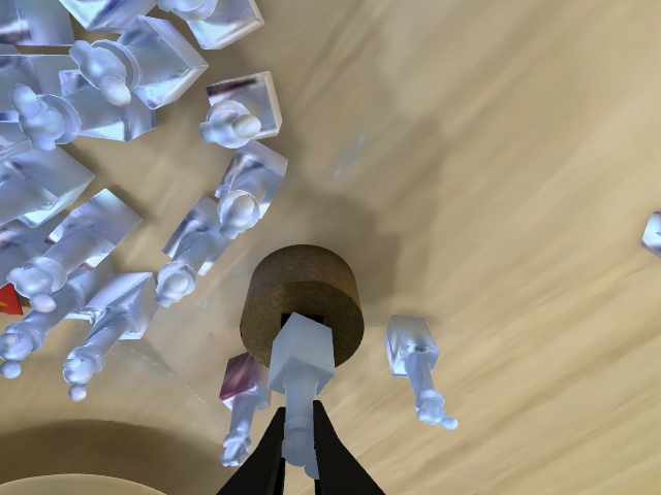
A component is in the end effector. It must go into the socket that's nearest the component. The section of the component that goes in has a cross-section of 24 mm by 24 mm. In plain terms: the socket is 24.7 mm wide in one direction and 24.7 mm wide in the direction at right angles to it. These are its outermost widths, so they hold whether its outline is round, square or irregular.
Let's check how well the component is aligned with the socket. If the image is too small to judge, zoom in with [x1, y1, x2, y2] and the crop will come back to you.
[230, 290, 430, 490]
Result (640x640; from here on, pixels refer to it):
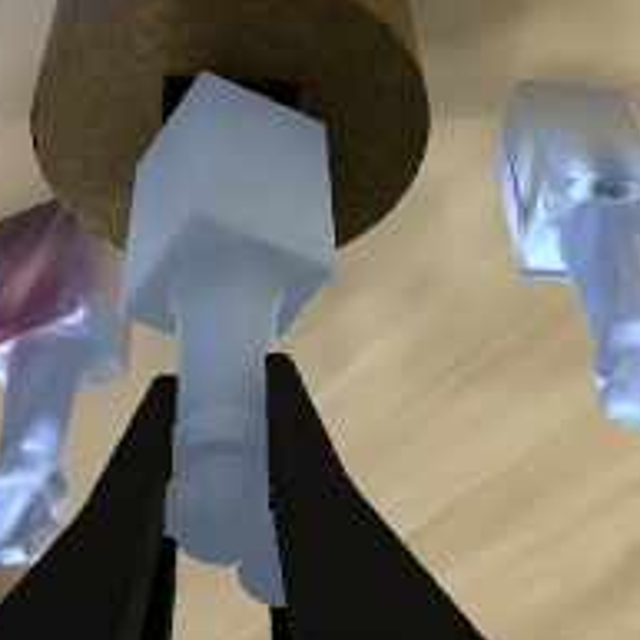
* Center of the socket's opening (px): (232,135)
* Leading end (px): (230,143)
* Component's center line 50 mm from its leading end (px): (223,393)
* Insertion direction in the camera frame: [-0.05, -0.47, 0.88]
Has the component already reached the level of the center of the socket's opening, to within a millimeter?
Yes
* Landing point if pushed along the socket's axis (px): (231,141)
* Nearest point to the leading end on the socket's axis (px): (232,137)
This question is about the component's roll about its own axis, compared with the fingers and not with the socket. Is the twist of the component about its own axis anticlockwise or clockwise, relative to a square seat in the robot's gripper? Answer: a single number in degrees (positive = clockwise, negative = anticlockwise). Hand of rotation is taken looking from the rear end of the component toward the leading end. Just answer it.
+30
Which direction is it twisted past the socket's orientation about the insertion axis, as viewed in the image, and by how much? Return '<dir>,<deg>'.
clockwise,25
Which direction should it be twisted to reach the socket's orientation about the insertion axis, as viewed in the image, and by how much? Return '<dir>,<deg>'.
counterclockwise,25
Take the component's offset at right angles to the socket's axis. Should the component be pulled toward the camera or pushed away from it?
pulled
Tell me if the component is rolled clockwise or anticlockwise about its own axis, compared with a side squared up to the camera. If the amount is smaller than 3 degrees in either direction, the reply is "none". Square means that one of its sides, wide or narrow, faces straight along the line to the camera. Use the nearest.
Clockwise
